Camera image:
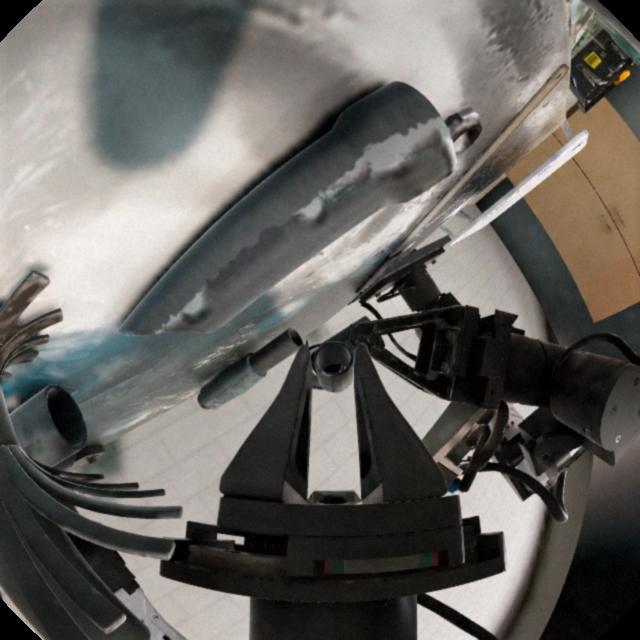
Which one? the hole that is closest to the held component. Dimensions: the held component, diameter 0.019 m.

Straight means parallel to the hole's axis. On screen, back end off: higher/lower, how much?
Higher, 28°
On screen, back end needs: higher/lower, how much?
Lower, 28°
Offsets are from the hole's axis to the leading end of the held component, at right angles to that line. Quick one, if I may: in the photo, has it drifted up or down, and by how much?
Down, 4.7 mm
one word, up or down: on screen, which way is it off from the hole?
down
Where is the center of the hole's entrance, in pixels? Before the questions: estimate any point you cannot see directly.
(321, 367)
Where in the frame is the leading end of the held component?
(335, 377)
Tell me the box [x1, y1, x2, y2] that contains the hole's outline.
[300, 346, 341, 387]
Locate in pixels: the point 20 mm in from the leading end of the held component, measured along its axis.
(333, 361)
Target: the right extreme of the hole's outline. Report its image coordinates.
(341, 367)
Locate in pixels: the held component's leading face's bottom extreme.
(335, 393)
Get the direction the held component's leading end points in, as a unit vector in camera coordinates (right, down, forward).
[0.09, 0.55, 0.83]
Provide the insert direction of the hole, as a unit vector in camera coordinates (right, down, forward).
[0.06, 0.10, 0.99]
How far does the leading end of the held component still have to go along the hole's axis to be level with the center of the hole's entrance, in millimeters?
Can't tell exactly when looking along the axis: probably 9 to 27 mm. A look from the side would settle it.
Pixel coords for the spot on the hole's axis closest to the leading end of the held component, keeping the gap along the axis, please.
(319, 368)
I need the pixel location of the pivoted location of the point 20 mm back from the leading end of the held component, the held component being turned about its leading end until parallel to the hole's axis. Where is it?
(335, 381)
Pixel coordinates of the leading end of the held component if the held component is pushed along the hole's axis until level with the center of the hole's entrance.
(335, 375)
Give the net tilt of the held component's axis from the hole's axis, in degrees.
28°
